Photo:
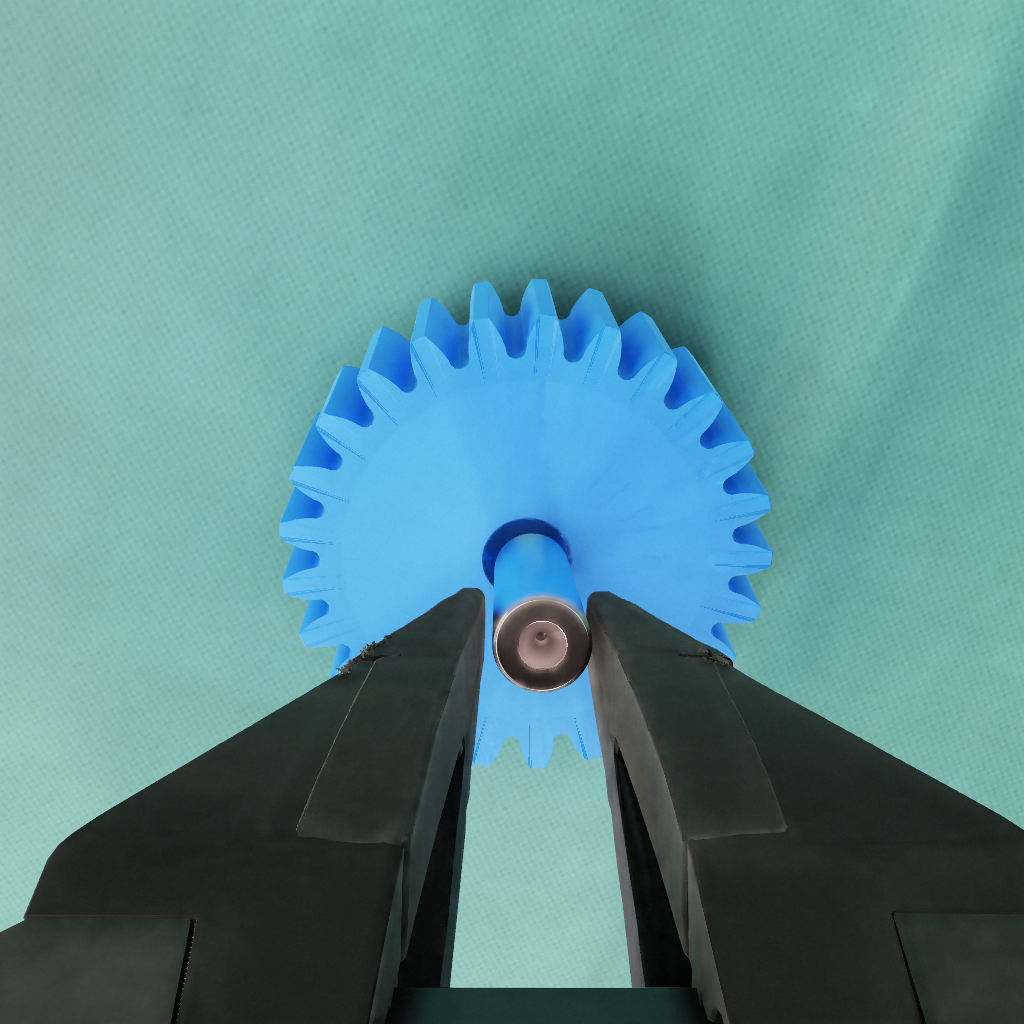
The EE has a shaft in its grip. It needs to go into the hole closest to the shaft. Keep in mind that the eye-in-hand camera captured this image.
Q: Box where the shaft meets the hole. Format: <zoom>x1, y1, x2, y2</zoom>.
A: <zoom>300, 460, 670, 830</zoom>
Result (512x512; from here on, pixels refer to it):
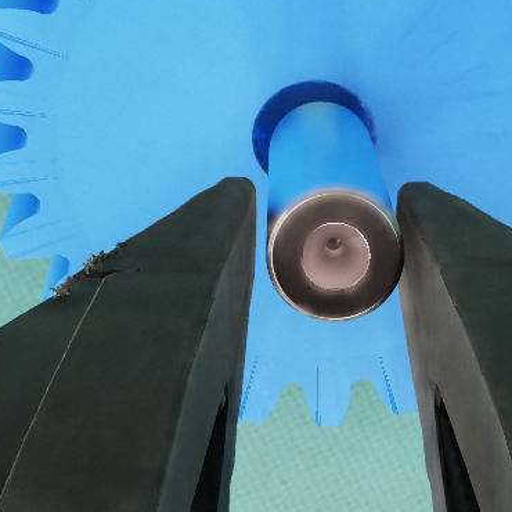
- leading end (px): (320, 152)
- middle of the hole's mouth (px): (314, 137)
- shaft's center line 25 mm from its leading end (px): (327, 196)
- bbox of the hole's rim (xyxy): [256, 84, 371, 189]
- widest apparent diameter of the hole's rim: 115 px
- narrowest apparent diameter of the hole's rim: 104 px
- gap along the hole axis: 4.1 mm
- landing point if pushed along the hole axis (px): (319, 137)
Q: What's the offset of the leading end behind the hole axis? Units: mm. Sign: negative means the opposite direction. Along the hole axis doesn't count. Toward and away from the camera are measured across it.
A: 0.1
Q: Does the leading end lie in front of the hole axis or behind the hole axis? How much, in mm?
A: 0.1 mm behind
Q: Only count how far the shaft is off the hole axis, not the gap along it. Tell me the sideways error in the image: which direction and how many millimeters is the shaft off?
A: Right, 0.6 mm
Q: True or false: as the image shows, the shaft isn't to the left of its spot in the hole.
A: True
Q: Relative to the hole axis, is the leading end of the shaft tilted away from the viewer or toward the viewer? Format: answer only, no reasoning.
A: away
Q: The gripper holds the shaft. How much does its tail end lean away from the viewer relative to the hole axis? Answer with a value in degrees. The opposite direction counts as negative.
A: -14
